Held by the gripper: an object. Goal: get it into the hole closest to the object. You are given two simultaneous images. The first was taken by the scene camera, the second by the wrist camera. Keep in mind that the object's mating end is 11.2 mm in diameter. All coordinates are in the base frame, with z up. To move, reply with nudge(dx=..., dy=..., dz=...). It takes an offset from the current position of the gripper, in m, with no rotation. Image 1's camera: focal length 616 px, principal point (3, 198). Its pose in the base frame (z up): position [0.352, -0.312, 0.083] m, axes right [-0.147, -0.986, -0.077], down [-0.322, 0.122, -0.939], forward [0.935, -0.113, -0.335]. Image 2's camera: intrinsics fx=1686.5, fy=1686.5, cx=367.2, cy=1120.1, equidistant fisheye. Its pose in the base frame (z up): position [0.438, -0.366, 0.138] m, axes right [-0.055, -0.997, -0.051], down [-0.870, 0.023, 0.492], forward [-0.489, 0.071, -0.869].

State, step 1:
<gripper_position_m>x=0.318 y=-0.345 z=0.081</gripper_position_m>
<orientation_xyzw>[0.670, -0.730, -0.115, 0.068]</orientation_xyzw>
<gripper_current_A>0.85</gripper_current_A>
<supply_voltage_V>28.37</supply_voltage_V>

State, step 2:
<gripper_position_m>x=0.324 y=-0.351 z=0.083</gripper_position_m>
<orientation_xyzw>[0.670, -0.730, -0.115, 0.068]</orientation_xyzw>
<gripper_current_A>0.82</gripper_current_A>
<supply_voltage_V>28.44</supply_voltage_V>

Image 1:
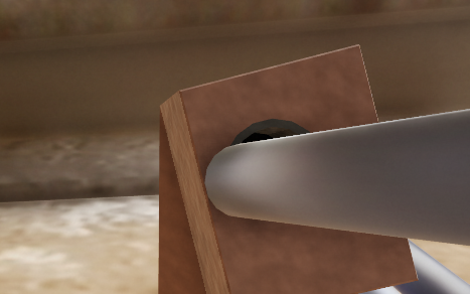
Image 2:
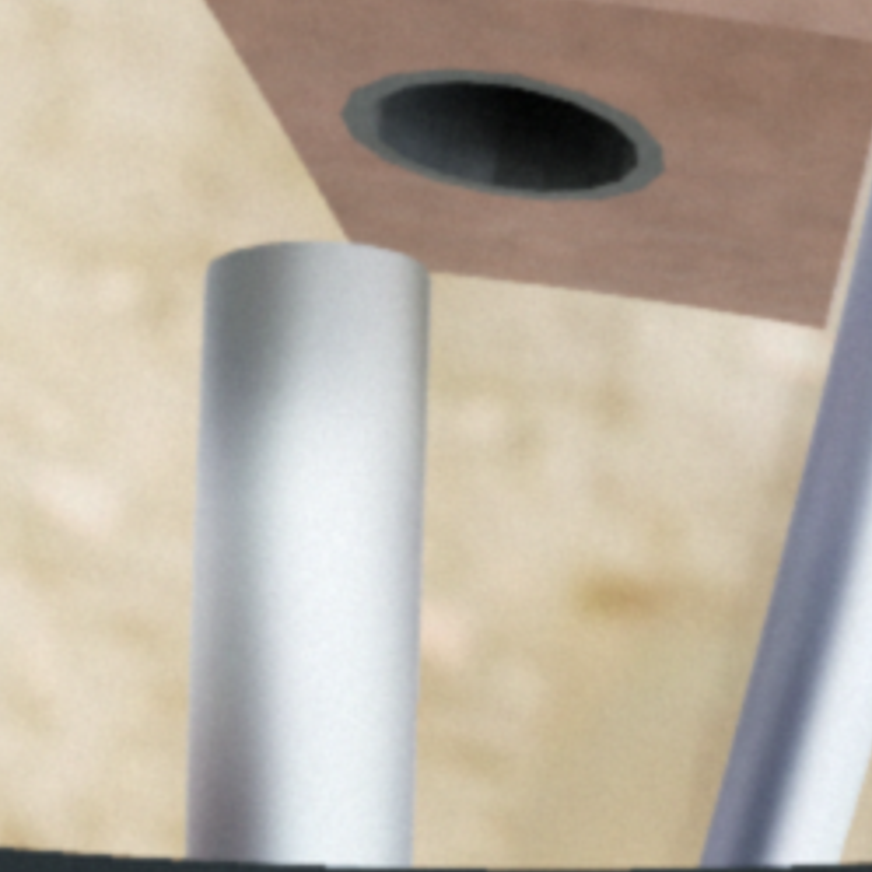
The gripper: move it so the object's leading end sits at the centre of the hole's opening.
nudge(dx=0.007, dy=-0.010, dz=-0.001)
